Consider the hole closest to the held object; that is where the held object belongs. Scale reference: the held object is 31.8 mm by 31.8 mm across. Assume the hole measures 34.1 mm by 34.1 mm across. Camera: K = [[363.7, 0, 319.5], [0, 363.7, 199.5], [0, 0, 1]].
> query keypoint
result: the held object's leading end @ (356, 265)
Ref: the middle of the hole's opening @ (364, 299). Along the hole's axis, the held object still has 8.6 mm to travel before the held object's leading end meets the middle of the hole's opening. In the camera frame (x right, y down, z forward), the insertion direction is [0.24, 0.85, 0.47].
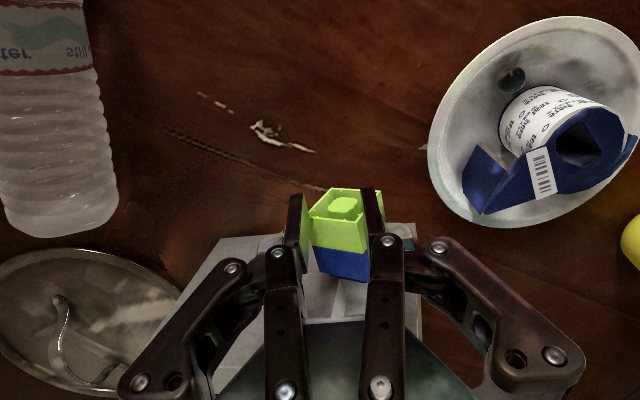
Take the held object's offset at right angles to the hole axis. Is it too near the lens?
No
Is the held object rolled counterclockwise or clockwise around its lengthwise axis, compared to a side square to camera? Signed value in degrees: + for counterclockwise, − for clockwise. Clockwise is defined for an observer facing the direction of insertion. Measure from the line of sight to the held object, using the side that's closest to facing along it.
-34
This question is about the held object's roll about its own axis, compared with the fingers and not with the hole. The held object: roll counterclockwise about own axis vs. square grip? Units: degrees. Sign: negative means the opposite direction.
-29
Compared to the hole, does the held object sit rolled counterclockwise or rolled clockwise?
Clockwise
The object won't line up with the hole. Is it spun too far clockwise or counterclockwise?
It's spun 18° too far clockwise.
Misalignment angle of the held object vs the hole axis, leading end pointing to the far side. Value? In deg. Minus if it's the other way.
-1
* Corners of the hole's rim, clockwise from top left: (339, 278), (396, 276), (394, 323), (329, 323)
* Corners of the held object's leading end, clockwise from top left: (346, 248), (386, 254), (368, 284), (326, 276)
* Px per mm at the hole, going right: 1.8
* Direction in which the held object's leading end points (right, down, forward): [0.23, 0.86, 0.46]
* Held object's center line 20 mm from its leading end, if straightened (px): (350, 238)
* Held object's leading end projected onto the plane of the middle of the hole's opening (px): (359, 276)
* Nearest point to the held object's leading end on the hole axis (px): (361, 287)
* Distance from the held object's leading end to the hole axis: 19.2 mm
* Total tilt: 1°
